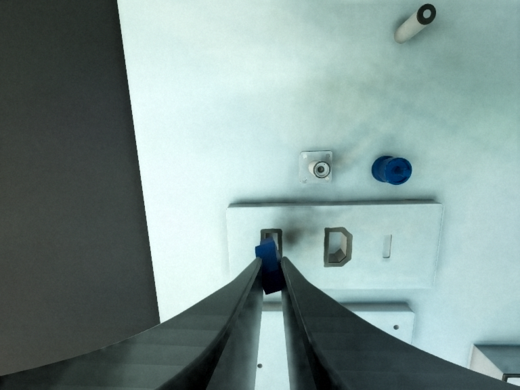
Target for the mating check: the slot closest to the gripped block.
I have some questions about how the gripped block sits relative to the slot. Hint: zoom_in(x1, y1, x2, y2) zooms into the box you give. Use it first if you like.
zoom_in(230, 190, 330, 290)
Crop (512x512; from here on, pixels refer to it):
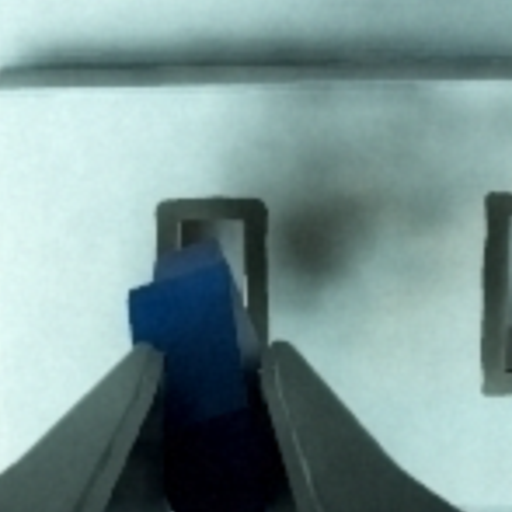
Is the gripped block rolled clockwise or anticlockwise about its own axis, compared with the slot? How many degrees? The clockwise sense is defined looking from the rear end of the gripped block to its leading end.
Anticlockwise, 19°
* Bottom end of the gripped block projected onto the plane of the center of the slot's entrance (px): (216, 286)
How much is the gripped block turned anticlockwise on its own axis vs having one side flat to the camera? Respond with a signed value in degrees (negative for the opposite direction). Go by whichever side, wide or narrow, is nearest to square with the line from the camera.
21
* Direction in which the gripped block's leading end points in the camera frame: [0.06, -0.22, 0.97]
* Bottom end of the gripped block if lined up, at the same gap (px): (213, 342)
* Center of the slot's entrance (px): (212, 303)
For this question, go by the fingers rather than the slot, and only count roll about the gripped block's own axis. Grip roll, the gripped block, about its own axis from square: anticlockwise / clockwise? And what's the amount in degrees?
Anticlockwise, 19°
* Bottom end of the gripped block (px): (217, 325)
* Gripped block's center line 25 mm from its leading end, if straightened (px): (220, 463)
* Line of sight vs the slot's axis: 25°
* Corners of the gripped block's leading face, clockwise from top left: (154, 255), (216, 235), (278, 394), (218, 413)
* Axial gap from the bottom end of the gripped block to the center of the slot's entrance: 9 mm
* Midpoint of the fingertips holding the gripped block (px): (210, 375)
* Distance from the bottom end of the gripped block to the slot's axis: 2 mm
